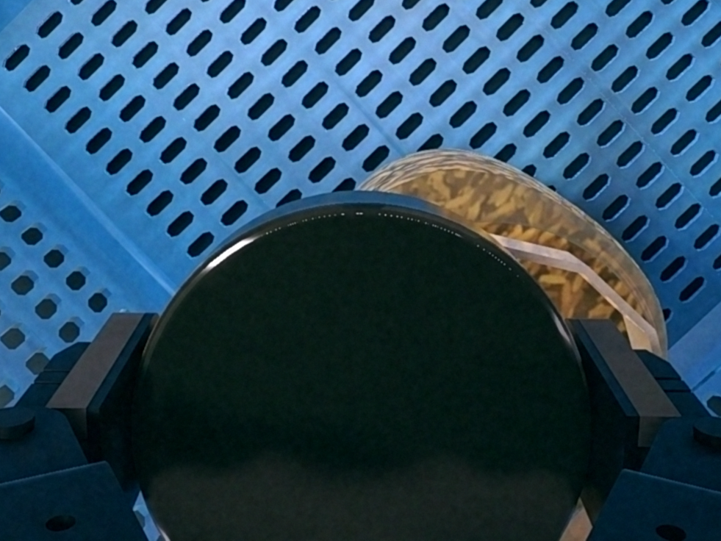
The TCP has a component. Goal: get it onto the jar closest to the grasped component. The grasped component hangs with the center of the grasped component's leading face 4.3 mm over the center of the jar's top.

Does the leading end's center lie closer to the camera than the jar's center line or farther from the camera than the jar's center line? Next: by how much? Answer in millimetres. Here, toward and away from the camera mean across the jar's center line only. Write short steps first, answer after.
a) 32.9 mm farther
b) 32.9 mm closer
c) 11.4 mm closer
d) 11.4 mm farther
Leading end at [359, 393], jar at [499, 422]
Gap along the axis ≈ 4.3 mm
Pushed straight on, it lands at [359, 385]
Its miss has a component of 68.9 px closer to the camera
Scale that way ≈ 6.07 px/mm
Offset = 68.9 / 6.07 = 11.4 mm
Final answer: c

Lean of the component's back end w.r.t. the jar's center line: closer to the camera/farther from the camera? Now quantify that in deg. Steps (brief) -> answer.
Leading end at [359, 393]
10 mm back along its center line: [360, 415]
If it were straight, that would be at [360, 414]
The difference has a component of 1.3 px farther from the camera
At about 6.69 px/mm, that's 1.3 / 6.69 = 0.2 mm
Its back end leans asin(0.2 / 10) = 1° that way, so its leading end points closer to the camera
Final answer: Farther, 1 degree

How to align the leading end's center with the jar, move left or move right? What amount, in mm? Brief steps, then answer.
Leading end at [359, 393], jar at [499, 422]
Gap along the axis ≈ 4.3 mm
Pushed straight on, it lands at [359, 385]
Its miss has a component of 126.6 px left
Scale that way ≈ 6.22 px/mm
Offset = 126.6 / 6.22 = 20.4 mm
Final answer: Right, 20.4 mm
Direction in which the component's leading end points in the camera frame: [0.01, -0.11, 0.99]
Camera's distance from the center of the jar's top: 16.1 cm
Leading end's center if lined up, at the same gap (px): [503, 431]
